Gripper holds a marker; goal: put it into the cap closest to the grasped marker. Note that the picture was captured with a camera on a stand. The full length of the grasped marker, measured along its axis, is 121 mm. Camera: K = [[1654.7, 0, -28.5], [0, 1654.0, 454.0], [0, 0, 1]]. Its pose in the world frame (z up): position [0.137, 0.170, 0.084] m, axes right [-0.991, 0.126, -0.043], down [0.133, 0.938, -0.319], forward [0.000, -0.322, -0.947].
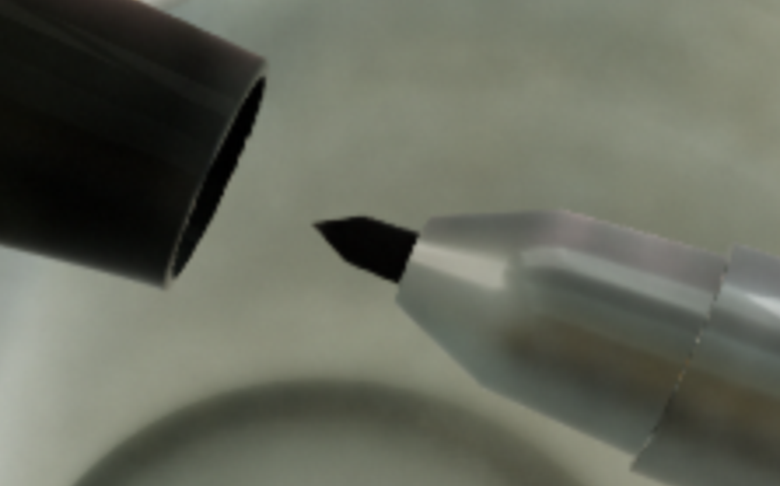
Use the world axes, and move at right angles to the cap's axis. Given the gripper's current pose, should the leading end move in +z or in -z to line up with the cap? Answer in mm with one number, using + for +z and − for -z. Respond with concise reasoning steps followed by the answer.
Move down in the image ≈ -0.2 mm, along [0.51, 0.72, -0.46]
Move away from the camera ≈ -1.7 mm, along [-0.26, -0.39, -0.89]
z: -0.2 × -0.46 + -1.7 × -0.89 = 1.6 mm
So: 1.6
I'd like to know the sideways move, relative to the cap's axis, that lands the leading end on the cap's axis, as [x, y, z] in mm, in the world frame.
[0.4, 0.5, 1.6]
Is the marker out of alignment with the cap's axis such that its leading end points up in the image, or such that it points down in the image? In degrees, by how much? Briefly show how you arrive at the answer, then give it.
Leading end at [310, 223]
20 mm back along its center line: [615, 334]
If it were straight, that would be at [602, 353]
The difference has a component of 22.2 px up in the image
At about 16.48 px/mm, that's 22.2 / 16.48 = 1.3 mm
Its back end leans asin(1.3 / 20) = 4° that way, so its leading end points down in the image
So: Down, 4°
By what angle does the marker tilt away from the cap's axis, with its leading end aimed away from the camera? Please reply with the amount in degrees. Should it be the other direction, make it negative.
6
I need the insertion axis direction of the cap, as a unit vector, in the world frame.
[0.82, -0.58, 0.01]
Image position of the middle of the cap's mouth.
[217, 178]
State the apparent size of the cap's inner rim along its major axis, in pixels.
220 px
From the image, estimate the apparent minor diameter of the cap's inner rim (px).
24 px
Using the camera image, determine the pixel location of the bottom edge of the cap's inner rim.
[171, 277]
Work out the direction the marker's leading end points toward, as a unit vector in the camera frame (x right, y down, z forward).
[-0.88, -0.38, 0.29]
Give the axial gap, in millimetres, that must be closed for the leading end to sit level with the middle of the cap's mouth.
6.6 mm
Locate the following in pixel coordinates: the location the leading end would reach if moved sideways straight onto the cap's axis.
[310, 219]
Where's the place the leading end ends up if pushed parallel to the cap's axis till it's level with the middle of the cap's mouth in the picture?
[218, 181]
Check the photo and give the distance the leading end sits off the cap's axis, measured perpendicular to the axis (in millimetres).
1.7 mm
